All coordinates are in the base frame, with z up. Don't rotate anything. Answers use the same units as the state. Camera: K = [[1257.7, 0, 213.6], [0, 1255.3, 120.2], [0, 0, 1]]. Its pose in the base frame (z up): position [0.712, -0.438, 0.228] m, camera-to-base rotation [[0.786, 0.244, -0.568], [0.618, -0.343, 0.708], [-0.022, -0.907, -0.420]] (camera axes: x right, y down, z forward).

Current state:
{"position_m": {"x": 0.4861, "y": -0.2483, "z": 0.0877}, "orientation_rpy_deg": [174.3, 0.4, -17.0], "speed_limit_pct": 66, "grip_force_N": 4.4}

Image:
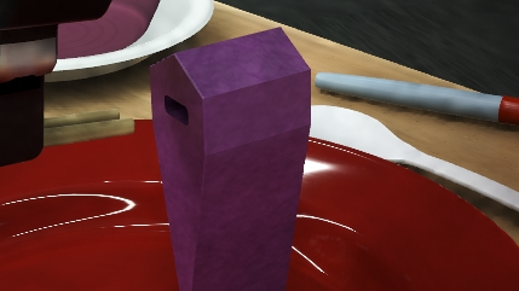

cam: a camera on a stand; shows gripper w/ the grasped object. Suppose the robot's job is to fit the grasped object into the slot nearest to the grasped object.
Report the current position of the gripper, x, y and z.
{"x": 0.4861, "y": -0.2483, "z": 0.0877}

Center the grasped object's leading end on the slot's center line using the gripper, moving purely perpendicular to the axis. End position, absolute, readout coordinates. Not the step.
{"x": 0.4824, "y": -0.2470, "z": 0.0847}
